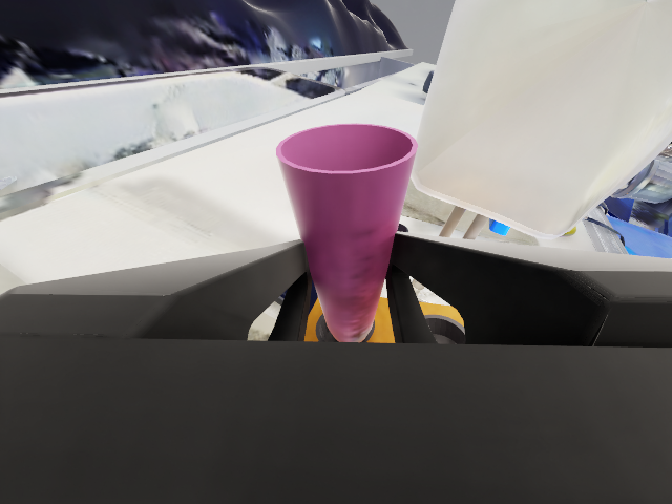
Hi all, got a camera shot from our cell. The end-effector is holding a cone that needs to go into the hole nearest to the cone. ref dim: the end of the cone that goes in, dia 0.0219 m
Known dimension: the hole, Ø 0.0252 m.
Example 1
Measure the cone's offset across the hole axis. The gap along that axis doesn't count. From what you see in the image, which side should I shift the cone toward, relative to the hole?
The left
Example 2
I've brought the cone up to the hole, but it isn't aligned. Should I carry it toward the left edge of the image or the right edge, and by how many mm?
The left edge, 2 mm
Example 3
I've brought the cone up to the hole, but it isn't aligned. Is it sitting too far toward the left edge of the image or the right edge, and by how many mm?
The right edge, 2 mm
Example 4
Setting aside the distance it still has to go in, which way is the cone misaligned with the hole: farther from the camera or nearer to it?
Nearer
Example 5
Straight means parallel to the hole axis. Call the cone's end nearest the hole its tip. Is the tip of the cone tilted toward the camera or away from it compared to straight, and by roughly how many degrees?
Away from the camera, 6°
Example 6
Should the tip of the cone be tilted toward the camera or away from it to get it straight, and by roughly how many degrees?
Toward the camera, 6°
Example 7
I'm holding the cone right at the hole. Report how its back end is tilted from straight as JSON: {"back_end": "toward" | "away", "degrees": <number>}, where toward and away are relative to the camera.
{"back_end": "toward", "degrees": 6}
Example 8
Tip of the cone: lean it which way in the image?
Right
